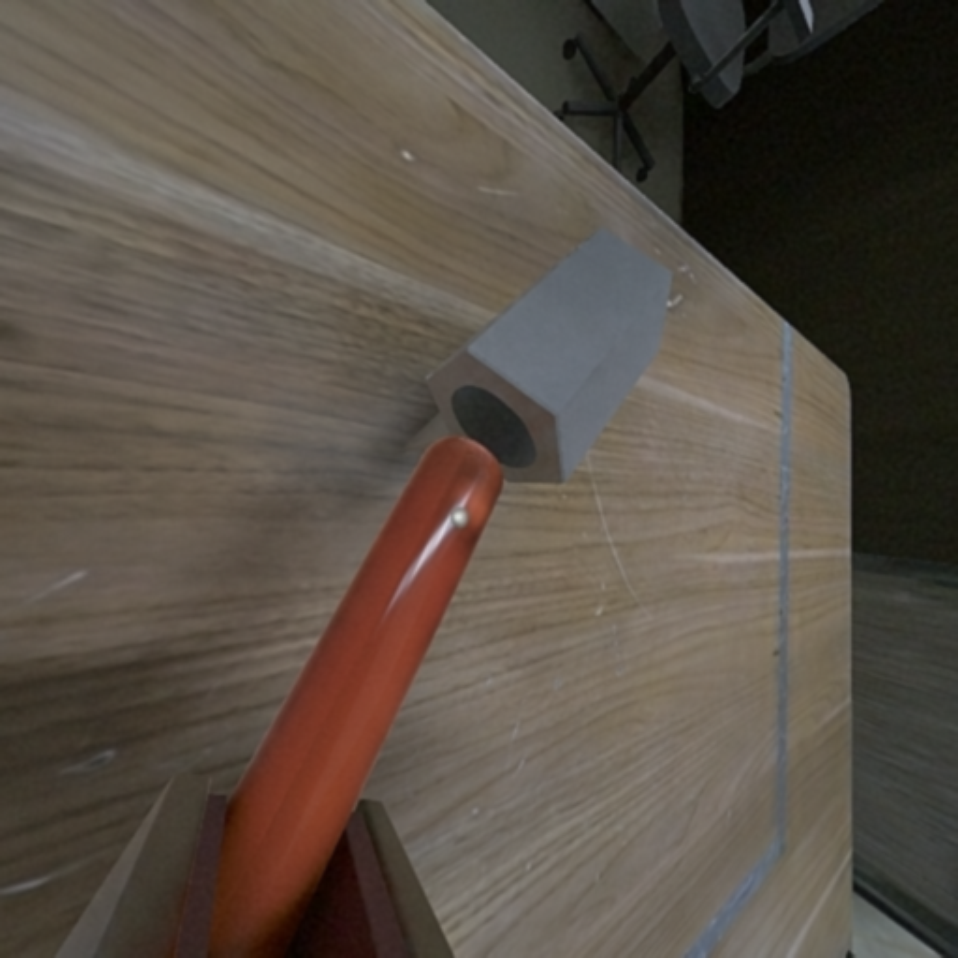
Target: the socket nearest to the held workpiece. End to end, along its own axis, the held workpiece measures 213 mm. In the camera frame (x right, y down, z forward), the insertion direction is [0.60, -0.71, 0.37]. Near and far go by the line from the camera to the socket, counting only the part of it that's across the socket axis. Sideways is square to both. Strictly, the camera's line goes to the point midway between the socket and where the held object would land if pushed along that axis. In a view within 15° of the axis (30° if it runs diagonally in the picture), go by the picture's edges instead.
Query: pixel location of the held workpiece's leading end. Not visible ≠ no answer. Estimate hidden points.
[475, 447]

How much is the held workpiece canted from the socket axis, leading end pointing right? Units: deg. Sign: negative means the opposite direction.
-14

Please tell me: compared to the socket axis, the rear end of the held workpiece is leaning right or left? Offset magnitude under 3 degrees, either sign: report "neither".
right

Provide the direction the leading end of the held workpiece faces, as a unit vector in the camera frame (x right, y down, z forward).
[0.40, -0.83, 0.38]

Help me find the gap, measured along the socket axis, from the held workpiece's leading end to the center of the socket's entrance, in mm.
6.2

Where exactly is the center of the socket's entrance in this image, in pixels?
[491, 430]

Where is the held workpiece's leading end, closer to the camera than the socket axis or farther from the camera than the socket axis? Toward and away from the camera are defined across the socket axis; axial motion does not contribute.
closer

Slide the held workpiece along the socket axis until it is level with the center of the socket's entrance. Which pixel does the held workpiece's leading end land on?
[496, 425]
